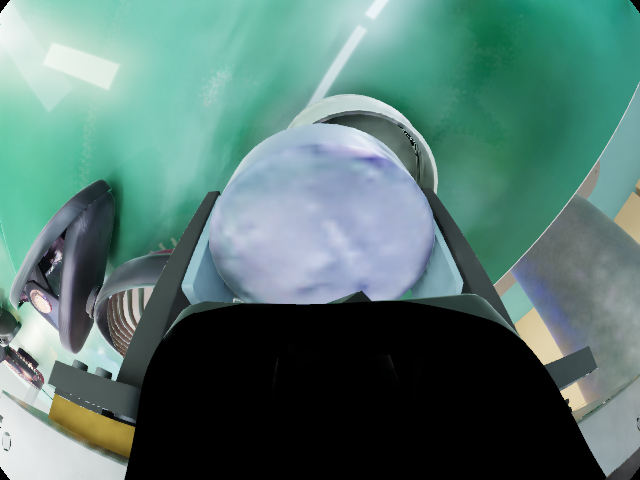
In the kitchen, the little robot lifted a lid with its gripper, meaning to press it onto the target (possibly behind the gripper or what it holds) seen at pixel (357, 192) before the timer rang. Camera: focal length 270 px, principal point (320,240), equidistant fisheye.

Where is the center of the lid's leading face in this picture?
(321,218)

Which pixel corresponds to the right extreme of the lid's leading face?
(414,206)

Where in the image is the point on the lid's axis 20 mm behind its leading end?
(323,261)

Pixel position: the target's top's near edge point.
(347,105)

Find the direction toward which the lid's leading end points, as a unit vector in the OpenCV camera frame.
[-0.02, -0.62, 0.78]

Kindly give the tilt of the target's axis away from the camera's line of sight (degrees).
25.2 degrees

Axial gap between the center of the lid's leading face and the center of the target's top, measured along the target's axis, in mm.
7.8 mm

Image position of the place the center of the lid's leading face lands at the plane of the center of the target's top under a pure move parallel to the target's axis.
(321,207)

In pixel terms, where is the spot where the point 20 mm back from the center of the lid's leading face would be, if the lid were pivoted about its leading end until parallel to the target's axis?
(321,256)

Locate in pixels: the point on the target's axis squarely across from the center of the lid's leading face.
(360,202)

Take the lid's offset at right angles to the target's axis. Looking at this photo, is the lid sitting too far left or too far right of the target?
It's sitting too far left.

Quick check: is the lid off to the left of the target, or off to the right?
It's off to the left.

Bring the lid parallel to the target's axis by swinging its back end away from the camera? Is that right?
no

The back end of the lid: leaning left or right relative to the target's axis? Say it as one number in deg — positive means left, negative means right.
-1.0

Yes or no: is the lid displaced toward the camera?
No
